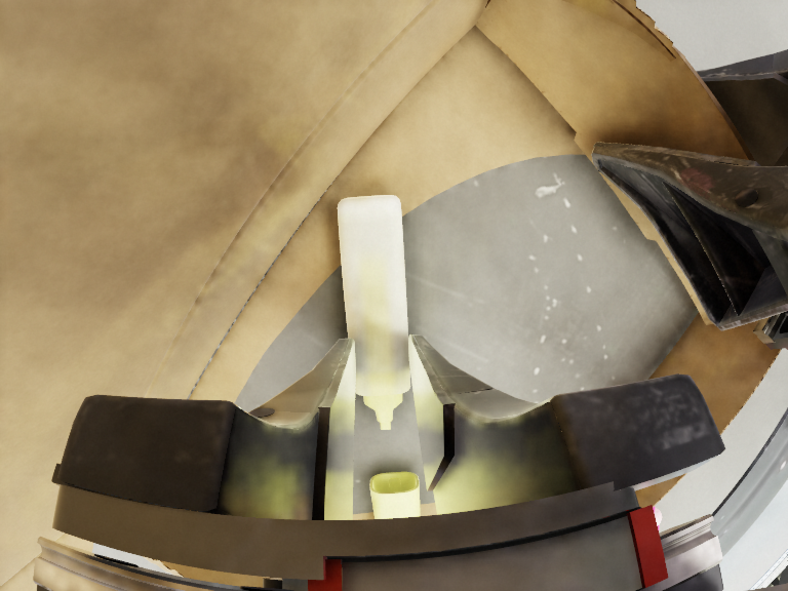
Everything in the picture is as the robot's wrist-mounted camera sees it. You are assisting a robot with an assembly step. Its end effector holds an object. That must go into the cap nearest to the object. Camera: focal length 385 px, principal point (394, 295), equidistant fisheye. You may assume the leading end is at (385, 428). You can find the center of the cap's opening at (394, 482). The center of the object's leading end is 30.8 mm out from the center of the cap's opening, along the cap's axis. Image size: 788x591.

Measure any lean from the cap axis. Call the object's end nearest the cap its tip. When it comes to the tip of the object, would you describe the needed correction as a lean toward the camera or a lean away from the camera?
Toward
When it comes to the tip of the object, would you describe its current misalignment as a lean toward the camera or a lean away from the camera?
Away
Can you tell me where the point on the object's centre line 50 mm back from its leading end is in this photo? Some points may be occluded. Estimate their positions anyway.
(377, 326)
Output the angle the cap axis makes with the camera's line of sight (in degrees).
47°
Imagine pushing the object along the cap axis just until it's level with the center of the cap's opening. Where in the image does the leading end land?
(390, 479)
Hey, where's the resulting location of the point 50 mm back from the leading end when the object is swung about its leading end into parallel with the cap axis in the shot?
(376, 324)
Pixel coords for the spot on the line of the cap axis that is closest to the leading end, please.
(389, 432)
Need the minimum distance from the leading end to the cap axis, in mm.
3 mm
